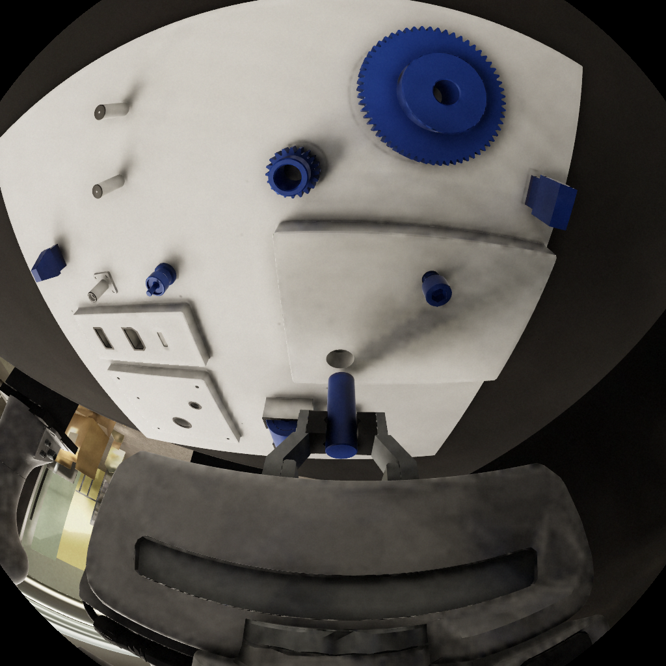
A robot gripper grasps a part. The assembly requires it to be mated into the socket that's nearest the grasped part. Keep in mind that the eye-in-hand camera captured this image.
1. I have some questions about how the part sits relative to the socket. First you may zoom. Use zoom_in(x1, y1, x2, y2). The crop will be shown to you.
zoom_in(270, 310, 450, 490)
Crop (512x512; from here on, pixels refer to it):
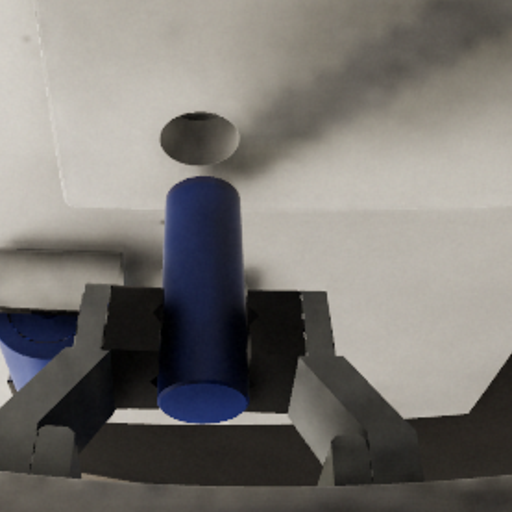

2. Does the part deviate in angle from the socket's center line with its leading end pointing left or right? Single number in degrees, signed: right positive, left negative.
0.1

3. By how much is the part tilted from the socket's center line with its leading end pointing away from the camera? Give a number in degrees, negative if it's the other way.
4.9

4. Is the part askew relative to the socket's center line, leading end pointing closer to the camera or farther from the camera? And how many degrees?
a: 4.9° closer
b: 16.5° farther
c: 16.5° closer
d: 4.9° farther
d

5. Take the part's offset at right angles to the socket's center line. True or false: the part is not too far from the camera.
False

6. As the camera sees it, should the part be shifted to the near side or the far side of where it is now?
the near side

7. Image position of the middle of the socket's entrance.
x=199, y=140

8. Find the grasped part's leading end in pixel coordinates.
x=203, y=200

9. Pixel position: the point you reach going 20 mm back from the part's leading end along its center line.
x=203, y=273

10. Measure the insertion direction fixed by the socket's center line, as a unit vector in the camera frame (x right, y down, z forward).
[0.02, -0.67, 0.74]

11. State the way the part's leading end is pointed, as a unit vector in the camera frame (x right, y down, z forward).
[0.02, -0.60, 0.80]

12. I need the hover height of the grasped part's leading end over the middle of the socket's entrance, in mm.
8.4

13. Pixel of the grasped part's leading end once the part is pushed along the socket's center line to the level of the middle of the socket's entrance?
x=202, y=171

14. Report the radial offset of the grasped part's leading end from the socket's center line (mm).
10.3
